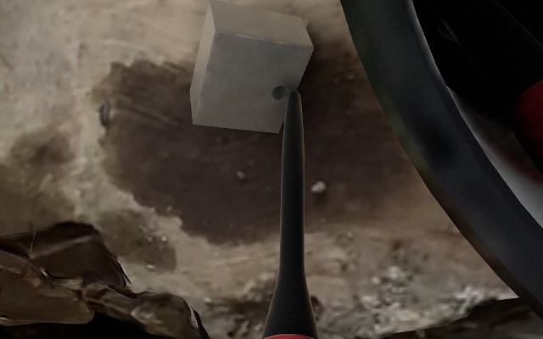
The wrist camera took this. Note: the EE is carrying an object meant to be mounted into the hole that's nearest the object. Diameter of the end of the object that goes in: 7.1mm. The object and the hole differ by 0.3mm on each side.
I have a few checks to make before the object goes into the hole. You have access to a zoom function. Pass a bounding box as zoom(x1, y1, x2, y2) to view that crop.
zoom(260, 70, 360, 170)
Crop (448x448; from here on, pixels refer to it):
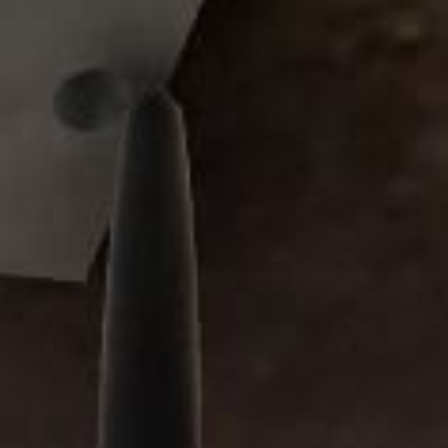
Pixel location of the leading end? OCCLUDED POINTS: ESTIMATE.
x=153, y=101
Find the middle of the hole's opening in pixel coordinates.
x=91, y=100
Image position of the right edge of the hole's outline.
x=128, y=88
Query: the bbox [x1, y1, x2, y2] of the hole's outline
[53, 68, 129, 131]
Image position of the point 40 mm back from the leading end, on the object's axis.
x=150, y=340
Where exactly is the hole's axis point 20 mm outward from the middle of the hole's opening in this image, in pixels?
x=133, y=236
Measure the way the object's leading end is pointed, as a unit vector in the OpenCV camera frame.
[0.05, -0.63, 0.78]
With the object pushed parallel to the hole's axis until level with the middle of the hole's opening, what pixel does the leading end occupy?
x=152, y=96
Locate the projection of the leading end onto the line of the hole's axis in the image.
x=93, y=106
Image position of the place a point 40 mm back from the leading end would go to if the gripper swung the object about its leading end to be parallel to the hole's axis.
x=252, y=394
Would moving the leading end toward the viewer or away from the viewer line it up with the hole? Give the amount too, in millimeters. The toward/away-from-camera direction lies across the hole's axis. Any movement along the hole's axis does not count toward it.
Toward, 2.0 mm
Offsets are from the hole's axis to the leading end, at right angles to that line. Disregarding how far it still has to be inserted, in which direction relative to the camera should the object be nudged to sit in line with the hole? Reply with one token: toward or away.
toward
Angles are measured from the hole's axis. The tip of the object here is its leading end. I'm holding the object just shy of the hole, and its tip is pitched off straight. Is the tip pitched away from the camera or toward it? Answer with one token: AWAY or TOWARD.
AWAY
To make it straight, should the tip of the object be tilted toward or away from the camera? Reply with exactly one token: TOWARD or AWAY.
TOWARD
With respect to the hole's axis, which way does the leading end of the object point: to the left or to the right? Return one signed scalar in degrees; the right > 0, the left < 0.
+10
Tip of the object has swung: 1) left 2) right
2
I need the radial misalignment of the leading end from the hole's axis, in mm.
6.1 mm
